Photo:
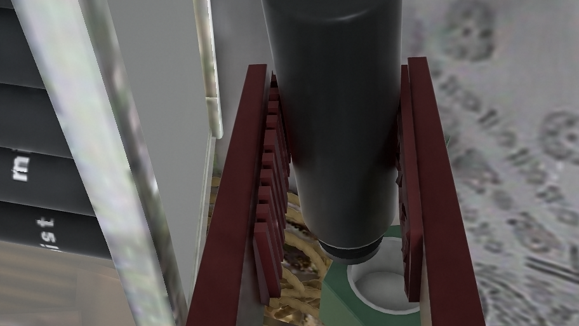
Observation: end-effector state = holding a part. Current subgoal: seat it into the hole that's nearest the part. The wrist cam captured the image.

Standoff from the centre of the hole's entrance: 16 mm
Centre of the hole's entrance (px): (393, 273)
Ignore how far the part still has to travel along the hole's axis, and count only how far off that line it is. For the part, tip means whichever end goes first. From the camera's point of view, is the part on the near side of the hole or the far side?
The near side.
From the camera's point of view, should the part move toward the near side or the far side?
Toward the far side.
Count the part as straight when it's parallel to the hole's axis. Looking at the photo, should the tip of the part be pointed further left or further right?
It should be pointed further left.
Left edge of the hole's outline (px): (351, 265)
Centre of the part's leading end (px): (350, 238)
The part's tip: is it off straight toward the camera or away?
Away, by 10°.
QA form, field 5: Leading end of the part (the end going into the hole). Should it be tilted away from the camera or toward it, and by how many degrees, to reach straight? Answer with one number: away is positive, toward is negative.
-10°
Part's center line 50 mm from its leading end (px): (340, 116)
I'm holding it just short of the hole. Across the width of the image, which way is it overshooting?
To the left.
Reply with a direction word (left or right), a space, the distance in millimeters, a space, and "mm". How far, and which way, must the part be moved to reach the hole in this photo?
right 13 mm
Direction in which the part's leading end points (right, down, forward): [0.08, 0.56, 0.82]
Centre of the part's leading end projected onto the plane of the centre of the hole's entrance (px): (345, 273)
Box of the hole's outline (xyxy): [351, 240, 436, 310]
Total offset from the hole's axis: 14 mm
